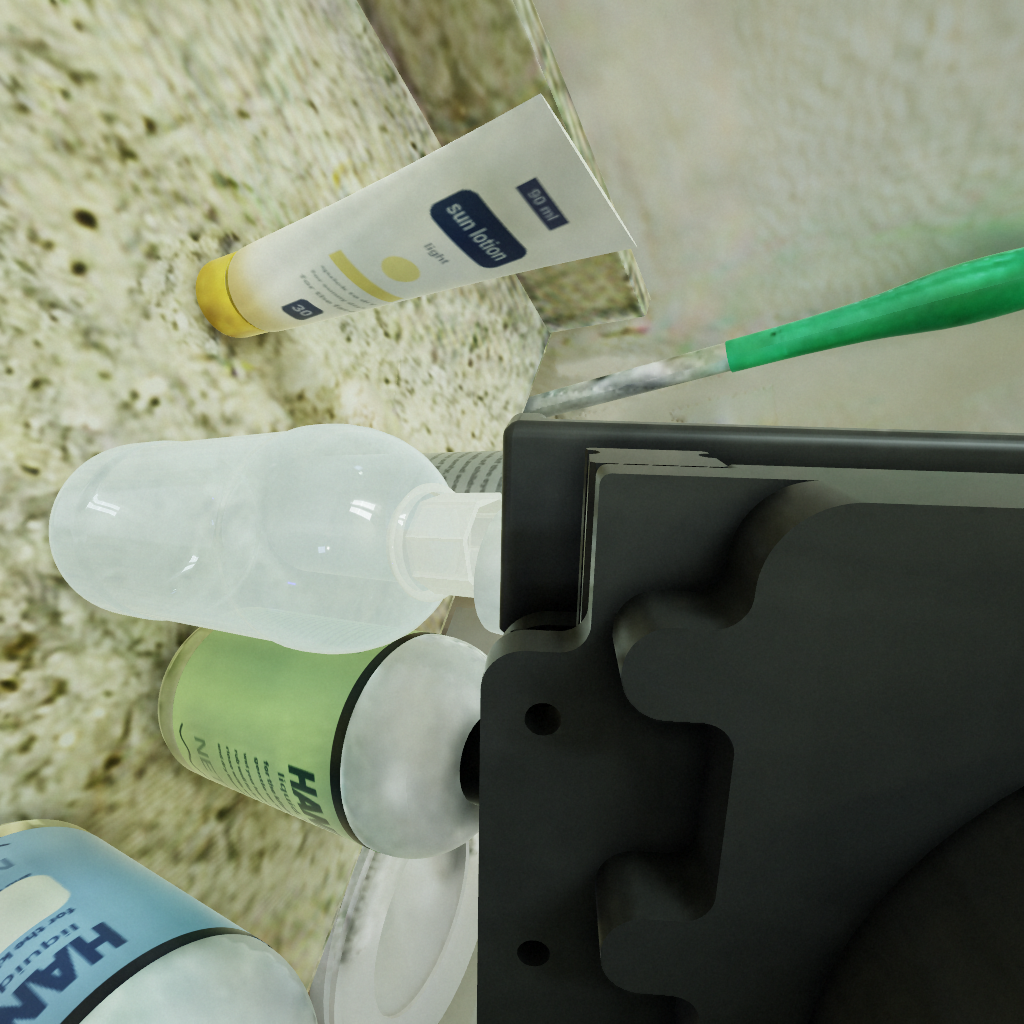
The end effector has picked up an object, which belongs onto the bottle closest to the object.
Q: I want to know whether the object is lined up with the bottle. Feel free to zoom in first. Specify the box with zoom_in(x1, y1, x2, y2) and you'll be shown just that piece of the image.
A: zoom_in(340, 450, 610, 720)
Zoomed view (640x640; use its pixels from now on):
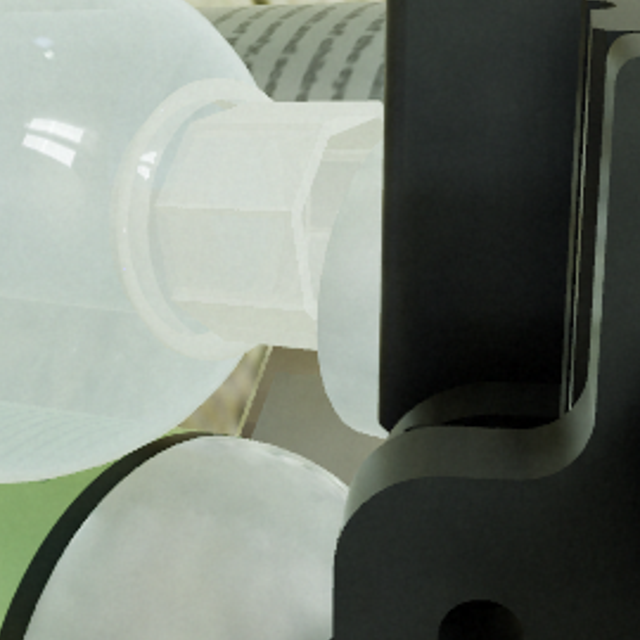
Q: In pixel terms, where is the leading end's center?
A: [400, 275]
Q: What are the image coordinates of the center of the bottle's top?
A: [368, 225]
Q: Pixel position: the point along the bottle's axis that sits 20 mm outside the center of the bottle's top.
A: [559, 234]
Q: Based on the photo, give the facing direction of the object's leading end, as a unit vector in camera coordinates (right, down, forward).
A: [-0.87, -0.14, 0.47]
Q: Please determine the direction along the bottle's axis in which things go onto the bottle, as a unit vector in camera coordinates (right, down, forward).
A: [-0.83, -0.01, 0.55]
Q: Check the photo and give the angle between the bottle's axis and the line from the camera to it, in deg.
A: 55
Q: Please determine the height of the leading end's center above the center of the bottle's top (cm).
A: 0.44
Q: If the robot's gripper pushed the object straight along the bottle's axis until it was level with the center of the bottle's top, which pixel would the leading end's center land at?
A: [360, 272]
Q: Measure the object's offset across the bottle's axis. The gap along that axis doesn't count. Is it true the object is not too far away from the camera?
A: Yes
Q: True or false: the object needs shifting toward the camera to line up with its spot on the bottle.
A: False
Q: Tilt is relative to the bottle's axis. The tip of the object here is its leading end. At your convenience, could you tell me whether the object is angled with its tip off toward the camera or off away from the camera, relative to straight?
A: Toward
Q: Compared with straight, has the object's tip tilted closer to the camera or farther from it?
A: Closer to the camera.
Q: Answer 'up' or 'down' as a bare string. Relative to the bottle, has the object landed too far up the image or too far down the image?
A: down
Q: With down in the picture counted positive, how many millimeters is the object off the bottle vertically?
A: 4.3 mm
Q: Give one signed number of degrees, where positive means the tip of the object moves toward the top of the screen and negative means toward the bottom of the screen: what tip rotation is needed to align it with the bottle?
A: -7
